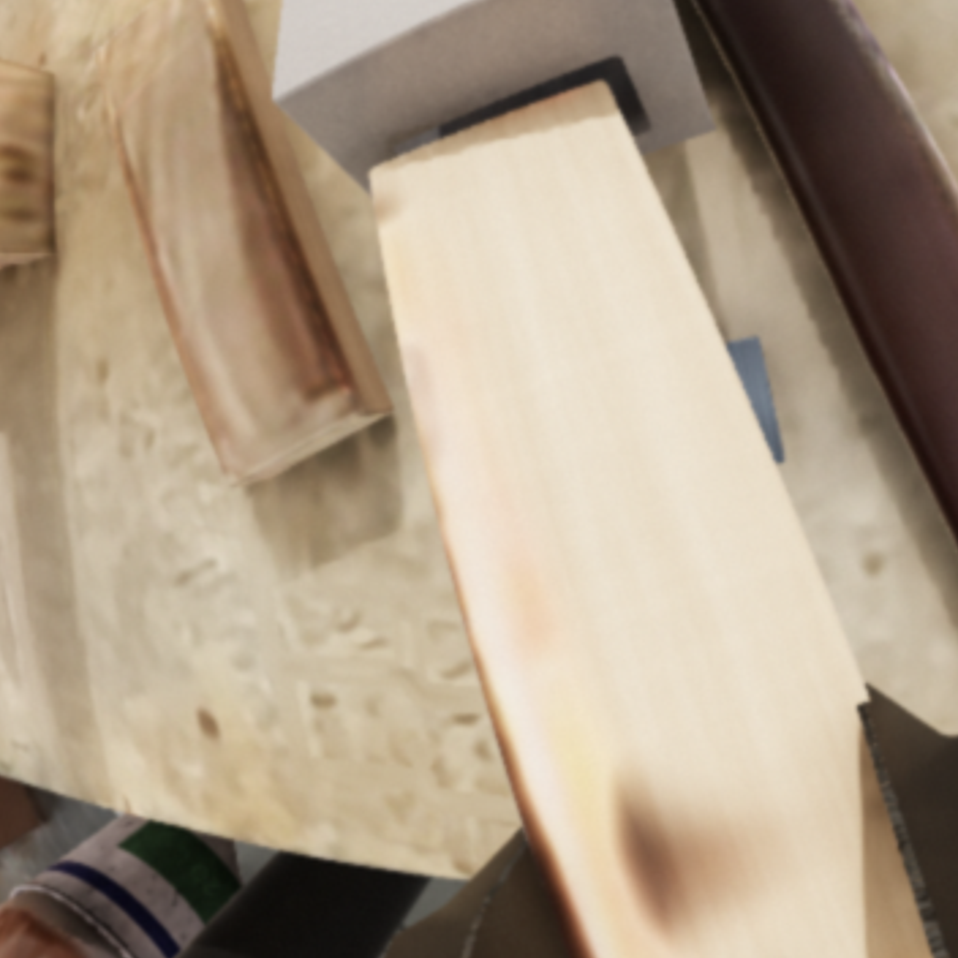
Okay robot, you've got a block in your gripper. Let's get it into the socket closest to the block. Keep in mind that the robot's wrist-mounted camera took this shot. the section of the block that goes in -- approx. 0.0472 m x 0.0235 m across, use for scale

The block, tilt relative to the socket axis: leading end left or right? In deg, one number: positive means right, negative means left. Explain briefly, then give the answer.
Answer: Leading end at (500, 159)
50 mm back along its center line: (566, 367)
If it were straight, that would be at (540, 385)
The difference has a component of 28.9 px right
At about 6.12 px/mm, that's 28.9 / 6.12 = 4.7 mm
Its back end leans asin(4.7 / 50) = 5° that way, so its leading end points left
Final answer: -5

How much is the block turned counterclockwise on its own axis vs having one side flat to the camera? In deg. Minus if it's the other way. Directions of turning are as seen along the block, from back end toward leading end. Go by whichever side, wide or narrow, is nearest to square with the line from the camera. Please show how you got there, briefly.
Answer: Across its leading end, its midline runs from (389, 204) to (615, 118)
Square to the camera, that would run from (386, 198) to (616, 125)
So it's rolled about 5° counterclockwise
Final answer: +5

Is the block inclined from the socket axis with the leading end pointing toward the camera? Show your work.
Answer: Leading end at (500, 159)
50 mm back along its center line: (566, 367)
If it were straight, that would be at (540, 385)
The difference has a component of 9.8 px toward the camera
At about 2.69 px/mm, that's 9.8 / 2.69 = 3.6 mm
Its back end leans asin(3.6 / 50) = 4° that way, so its leading end points away from the camera
Final answer: No

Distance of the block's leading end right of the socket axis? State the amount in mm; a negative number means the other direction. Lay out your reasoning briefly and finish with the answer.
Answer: Leading end at (500, 159), socket at (525, 135)
Gap along the axis ≈ 6.6 mm
Pushed straight in, it lands at (496, 135)
Its miss has a component of 27.7 px left
Scale that way ≈ 5.01 px/mm
Offset = 27.7 / 5.01 = 5.5 mm
Final answer: -5.5

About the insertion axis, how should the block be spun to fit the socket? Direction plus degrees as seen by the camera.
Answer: CCW 8°

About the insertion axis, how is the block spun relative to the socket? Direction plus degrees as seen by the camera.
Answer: CW 8°

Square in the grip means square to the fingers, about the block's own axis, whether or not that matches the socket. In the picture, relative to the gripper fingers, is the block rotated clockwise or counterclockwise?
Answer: It's rotated clockwise.

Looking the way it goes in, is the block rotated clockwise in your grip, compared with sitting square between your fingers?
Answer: Yes

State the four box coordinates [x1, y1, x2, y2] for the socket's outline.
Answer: [391, 53, 653, 209]

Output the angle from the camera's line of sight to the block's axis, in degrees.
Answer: 44°

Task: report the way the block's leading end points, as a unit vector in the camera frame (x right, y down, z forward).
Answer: [-0.32, -0.88, 0.36]
